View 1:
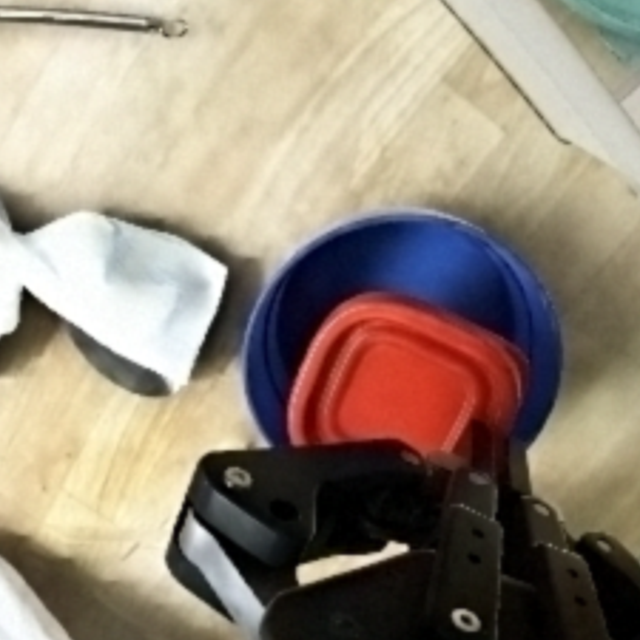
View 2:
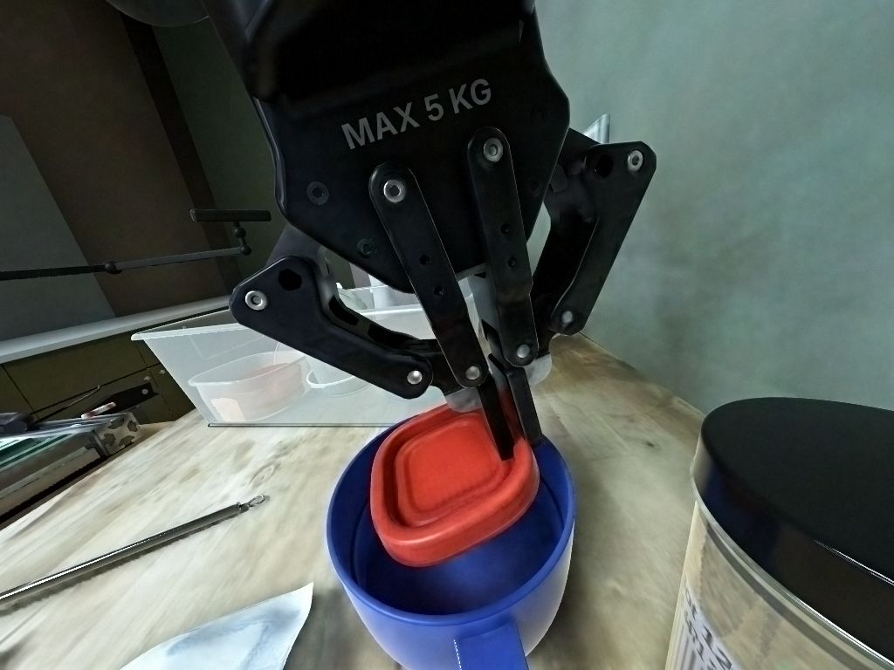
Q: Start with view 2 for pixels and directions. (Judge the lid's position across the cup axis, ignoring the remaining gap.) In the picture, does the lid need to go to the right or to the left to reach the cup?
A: It needs to go to the left.
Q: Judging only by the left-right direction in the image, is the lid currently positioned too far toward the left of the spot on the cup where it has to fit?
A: No
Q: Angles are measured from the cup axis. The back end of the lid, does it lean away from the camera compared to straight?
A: No
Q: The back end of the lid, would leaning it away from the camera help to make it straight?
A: Yes
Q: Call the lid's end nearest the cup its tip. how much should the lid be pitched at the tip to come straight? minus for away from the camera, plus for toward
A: +2°
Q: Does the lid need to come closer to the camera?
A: No.
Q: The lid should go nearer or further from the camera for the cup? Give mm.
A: Further, 4.2 mm.
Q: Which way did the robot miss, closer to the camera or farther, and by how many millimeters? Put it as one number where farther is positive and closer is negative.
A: -4.2 mm
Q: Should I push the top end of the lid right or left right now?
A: Right
